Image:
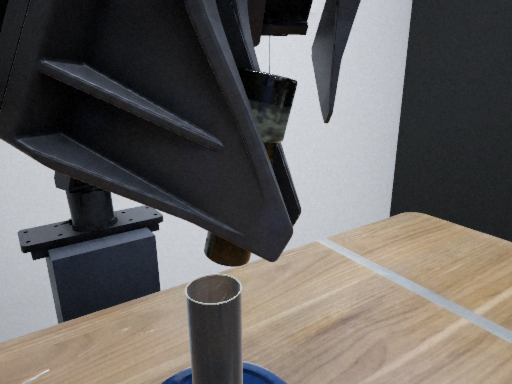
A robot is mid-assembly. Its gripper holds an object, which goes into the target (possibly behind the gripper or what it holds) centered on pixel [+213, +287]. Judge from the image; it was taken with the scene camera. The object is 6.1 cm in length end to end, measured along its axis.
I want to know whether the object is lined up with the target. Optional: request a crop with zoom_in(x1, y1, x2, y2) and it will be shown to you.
zoom_in(160, 200, 290, 330)
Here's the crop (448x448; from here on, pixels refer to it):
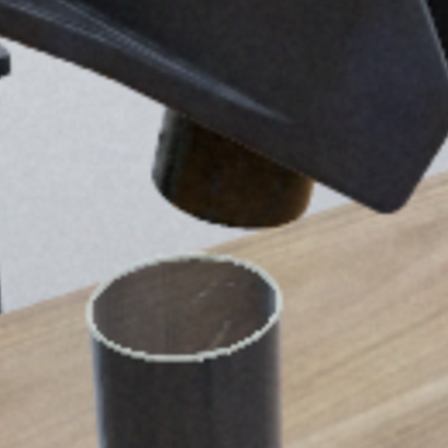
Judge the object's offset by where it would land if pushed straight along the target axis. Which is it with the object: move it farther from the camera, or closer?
Move it closer to the camera, 4 mm.
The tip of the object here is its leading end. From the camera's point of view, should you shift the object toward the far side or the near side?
The near side
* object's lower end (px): (230, 190)
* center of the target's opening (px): (184, 302)
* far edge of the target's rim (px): (184, 255)
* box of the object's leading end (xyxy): [150, 152, 308, 232]
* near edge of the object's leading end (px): (233, 230)
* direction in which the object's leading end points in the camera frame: [-0.22, 0.93, 0.29]
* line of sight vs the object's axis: 63°
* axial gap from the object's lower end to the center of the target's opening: 10 mm
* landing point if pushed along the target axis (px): (233, 275)
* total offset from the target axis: 7 mm
